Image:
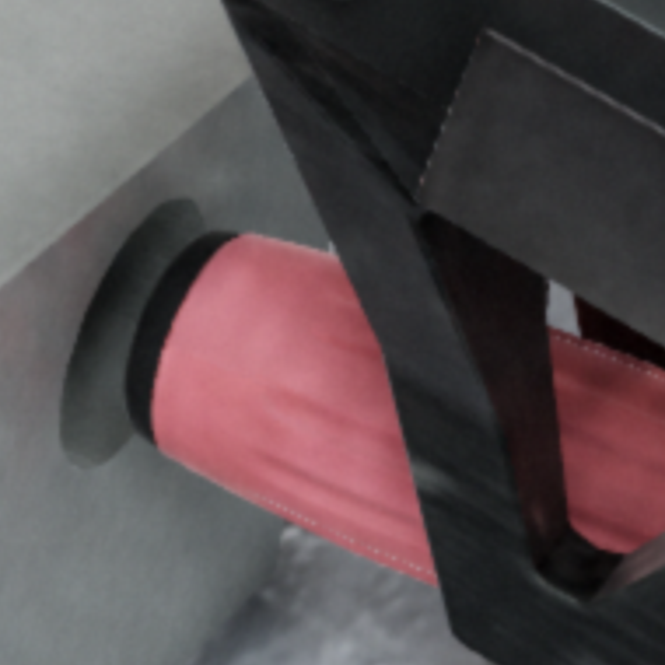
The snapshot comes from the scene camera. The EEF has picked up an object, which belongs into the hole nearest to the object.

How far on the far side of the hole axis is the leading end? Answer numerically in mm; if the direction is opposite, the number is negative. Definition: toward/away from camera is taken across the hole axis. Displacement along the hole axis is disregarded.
-1.4

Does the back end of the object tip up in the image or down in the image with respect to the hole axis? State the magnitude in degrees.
Up, 0.9°

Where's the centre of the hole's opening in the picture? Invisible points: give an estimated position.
[134, 334]

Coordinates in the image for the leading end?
[162, 325]

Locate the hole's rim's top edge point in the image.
[190, 198]

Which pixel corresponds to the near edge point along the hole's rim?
[85, 314]

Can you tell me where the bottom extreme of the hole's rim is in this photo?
[78, 469]

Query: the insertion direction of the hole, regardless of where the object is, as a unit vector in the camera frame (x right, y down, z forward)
[-0.85, -0.35, 0.39]

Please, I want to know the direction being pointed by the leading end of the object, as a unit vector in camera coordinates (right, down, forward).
[-0.86, -0.34, 0.39]

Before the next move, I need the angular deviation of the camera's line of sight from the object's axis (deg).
69.7°

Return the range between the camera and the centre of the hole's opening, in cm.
34.5 cm

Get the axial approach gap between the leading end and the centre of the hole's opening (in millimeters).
2.5 mm

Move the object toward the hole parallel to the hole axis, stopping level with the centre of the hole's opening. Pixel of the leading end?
[136, 314]

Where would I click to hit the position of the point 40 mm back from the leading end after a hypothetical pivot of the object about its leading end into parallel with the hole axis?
[604, 508]

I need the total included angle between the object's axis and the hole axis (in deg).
0.9°
